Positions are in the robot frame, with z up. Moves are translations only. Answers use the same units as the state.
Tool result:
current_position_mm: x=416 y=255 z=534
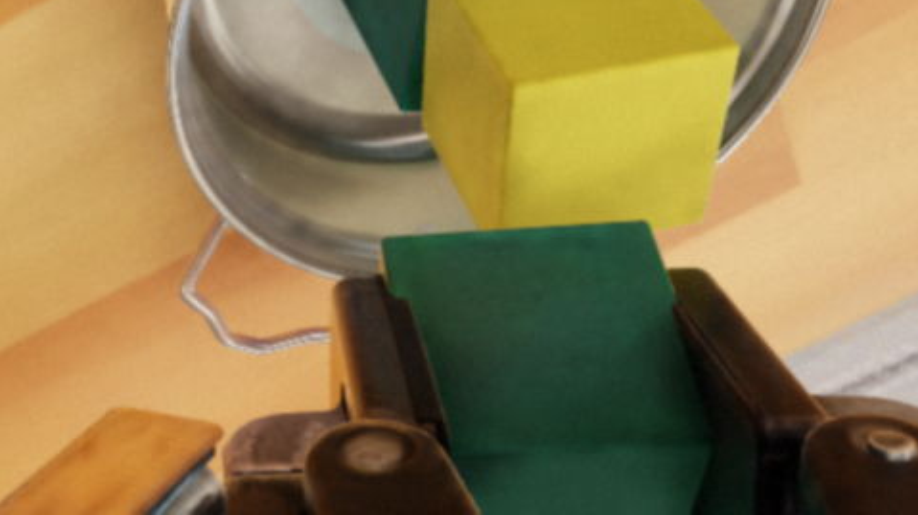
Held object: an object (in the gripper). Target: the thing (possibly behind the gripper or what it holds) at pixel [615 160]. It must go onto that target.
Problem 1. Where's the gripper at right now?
x=416 y=255 z=534
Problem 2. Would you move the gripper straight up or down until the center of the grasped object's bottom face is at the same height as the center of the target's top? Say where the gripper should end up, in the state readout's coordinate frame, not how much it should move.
x=416 y=255 z=516
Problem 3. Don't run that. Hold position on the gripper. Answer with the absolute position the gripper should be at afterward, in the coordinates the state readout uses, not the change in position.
x=416 y=255 z=534
